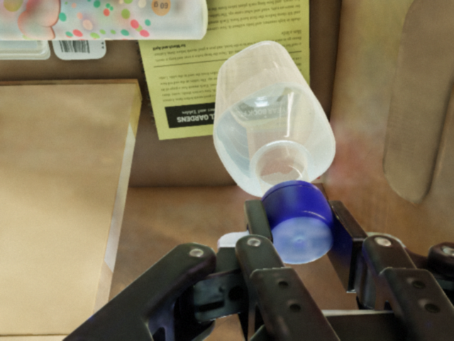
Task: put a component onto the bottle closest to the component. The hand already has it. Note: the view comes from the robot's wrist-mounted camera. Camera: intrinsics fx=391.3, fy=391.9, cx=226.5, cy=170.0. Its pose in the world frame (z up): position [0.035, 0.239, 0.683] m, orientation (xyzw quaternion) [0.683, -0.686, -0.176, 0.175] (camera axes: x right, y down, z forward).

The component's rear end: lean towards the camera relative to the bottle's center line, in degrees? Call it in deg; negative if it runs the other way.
-6

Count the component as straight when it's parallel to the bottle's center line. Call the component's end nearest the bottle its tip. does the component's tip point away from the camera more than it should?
no

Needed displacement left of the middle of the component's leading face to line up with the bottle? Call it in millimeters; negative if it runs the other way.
0.5

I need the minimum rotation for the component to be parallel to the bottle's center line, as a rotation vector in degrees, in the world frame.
[-1, 6, 0]

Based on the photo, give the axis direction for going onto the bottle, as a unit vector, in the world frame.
[0.00, 0.00, -1.00]

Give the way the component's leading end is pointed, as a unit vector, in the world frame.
[0.11, 0.01, -0.99]

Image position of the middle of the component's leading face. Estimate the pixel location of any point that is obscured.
(291, 205)

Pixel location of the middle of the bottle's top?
(286, 189)

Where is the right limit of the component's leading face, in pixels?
(324, 197)

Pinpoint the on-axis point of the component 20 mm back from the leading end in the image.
(298, 238)

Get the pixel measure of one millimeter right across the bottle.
2.2

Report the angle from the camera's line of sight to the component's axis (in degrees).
41°

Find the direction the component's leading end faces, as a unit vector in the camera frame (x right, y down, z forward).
[-0.01, -0.58, 0.82]

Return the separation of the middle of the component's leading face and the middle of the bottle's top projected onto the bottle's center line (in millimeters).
13.4 mm

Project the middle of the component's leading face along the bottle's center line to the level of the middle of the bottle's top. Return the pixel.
(287, 189)

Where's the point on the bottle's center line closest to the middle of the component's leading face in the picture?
(290, 205)

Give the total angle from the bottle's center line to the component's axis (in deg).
6°
